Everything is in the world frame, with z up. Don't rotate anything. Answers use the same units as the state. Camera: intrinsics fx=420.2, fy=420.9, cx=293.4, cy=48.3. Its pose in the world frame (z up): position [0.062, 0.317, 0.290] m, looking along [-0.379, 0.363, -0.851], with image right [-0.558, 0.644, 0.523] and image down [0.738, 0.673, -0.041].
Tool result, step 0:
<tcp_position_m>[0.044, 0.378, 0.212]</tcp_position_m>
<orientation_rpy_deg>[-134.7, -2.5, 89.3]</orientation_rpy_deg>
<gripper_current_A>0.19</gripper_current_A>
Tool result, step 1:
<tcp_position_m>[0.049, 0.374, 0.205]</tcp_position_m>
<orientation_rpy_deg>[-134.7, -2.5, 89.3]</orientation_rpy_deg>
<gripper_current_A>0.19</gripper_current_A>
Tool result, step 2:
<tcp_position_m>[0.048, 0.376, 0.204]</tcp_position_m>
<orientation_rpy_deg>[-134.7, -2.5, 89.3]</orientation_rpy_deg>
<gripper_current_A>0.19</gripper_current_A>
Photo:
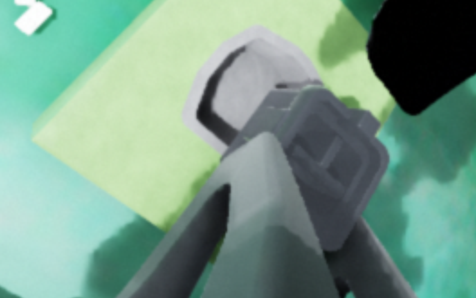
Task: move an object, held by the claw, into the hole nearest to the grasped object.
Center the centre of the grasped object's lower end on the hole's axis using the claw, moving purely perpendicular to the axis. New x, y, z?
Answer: [0.041, 0.365, 0.204]
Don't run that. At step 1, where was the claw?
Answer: [0.049, 0.374, 0.205]
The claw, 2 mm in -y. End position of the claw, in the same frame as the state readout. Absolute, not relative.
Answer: [0.048, 0.374, 0.204]
